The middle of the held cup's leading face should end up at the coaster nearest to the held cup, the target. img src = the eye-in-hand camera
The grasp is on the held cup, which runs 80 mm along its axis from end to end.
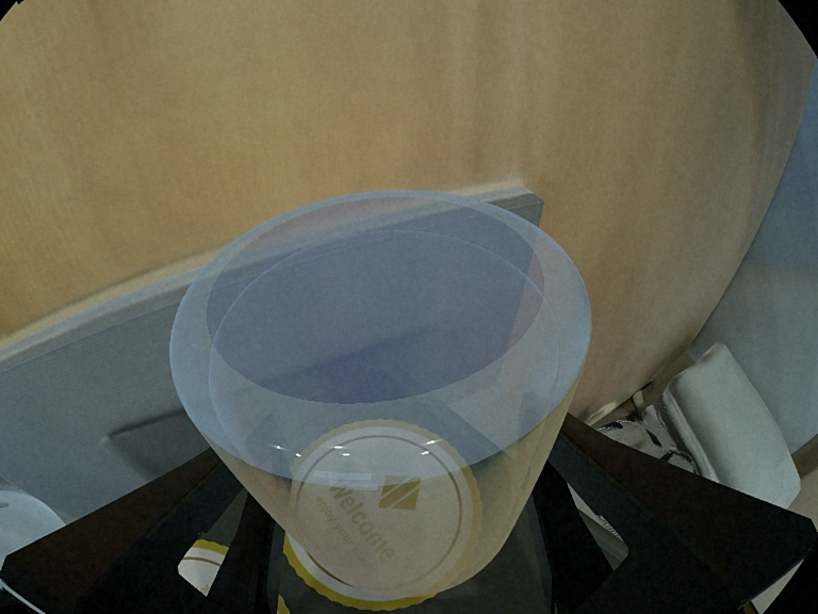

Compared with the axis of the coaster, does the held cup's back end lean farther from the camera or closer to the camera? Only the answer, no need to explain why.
Farther
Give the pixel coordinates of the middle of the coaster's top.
(377, 508)
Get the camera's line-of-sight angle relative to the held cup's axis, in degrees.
23
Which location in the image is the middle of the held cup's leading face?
(404, 485)
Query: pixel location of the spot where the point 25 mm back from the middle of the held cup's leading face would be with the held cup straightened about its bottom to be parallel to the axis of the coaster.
(401, 455)
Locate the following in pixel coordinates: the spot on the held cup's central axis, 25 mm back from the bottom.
(397, 448)
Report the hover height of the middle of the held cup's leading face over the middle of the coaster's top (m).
0.0273
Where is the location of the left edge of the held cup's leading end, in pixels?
(293, 505)
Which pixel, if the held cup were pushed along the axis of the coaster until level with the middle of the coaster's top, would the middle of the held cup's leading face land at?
(405, 507)
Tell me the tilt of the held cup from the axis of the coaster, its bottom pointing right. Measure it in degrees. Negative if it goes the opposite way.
1
